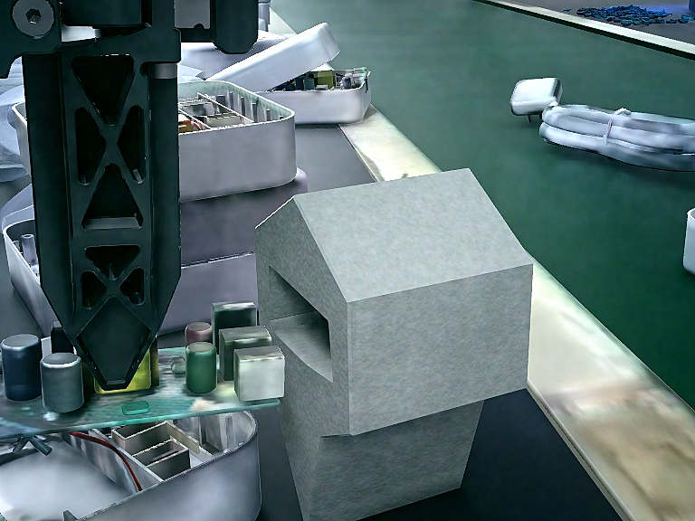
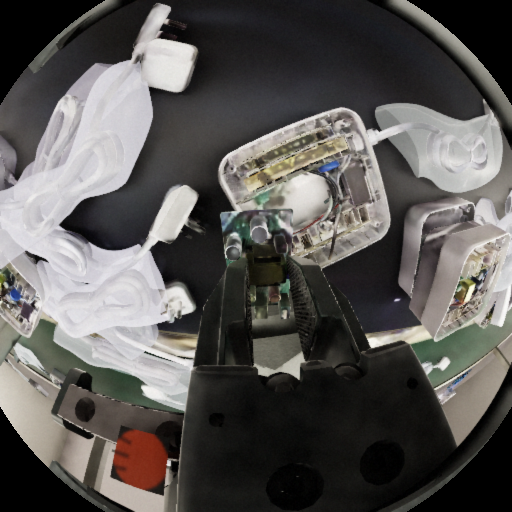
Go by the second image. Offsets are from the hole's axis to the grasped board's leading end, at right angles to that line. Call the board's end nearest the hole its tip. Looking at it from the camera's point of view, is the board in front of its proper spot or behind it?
behind
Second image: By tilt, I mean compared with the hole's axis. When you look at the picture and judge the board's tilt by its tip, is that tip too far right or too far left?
The tip is too far left.
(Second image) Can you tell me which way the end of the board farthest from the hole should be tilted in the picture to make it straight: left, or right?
Left
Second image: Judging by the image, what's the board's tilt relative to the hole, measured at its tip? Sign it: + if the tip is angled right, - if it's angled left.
-8.4°
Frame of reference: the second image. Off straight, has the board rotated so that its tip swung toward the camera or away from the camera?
Away from the camera
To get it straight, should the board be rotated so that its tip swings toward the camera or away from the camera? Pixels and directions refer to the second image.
Toward the camera
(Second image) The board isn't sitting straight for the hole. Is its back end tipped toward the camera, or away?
Toward
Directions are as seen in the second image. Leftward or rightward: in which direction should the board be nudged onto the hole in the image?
Rightward
